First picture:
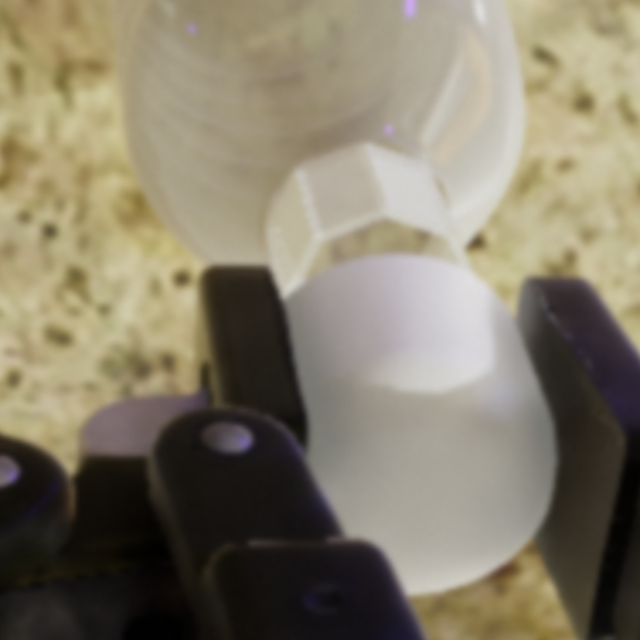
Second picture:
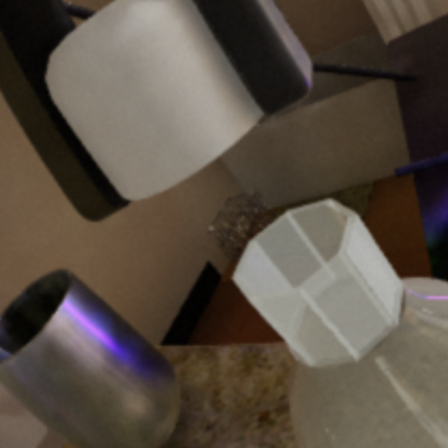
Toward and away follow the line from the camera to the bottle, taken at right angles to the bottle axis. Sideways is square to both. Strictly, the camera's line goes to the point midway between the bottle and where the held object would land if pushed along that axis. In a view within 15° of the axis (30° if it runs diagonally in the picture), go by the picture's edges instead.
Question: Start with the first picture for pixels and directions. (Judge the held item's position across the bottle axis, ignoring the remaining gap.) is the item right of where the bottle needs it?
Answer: no

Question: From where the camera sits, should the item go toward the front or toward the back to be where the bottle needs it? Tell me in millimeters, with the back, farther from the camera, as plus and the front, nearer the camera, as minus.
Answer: +4 mm

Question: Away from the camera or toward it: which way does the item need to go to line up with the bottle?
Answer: away

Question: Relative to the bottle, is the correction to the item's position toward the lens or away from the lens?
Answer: Away from the lens
